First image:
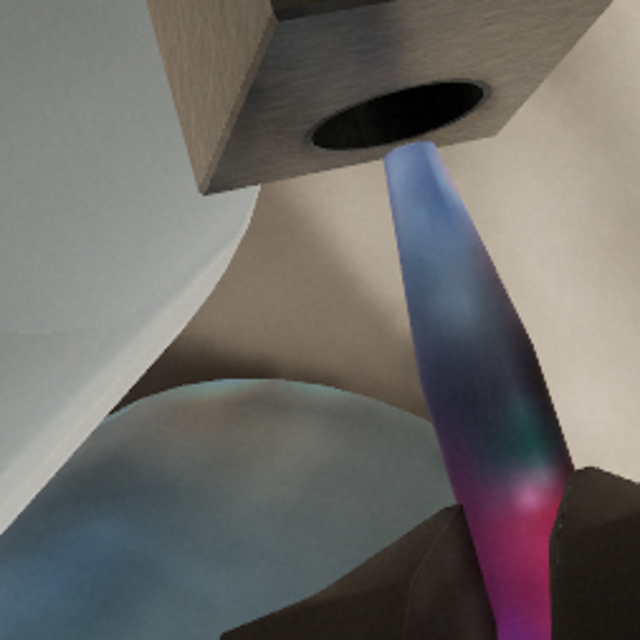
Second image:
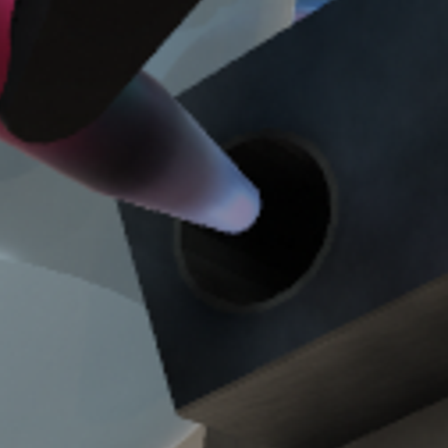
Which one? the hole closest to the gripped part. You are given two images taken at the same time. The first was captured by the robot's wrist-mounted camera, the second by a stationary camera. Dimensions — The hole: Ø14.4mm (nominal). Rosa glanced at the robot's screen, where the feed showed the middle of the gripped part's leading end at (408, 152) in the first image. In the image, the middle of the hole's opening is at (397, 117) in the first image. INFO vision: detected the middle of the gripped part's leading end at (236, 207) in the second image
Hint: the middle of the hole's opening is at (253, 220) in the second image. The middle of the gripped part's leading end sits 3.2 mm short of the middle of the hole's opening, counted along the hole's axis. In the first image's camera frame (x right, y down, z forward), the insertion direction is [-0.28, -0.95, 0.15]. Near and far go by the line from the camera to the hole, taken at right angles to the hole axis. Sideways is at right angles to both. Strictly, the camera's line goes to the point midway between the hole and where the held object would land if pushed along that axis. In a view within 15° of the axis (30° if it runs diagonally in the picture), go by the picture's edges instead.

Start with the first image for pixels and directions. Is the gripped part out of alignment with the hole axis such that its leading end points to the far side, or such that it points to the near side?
far side
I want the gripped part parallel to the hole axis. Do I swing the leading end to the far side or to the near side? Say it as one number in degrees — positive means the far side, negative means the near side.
-3
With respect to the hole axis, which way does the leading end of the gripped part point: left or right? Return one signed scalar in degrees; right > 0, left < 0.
-1
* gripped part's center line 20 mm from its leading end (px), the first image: (482, 384)
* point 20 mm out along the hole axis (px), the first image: (466, 350)
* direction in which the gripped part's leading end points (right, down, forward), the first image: [-0.29, -0.93, 0.20]
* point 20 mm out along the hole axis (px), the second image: (115, 147)
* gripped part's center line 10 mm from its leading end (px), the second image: (175, 168)
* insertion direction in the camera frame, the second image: [0.60, 0.21, 0.77]
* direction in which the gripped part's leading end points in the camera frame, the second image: [0.55, 0.23, 0.80]
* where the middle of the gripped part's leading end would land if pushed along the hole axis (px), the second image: (256, 217)
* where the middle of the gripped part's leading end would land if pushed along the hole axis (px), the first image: (398, 115)
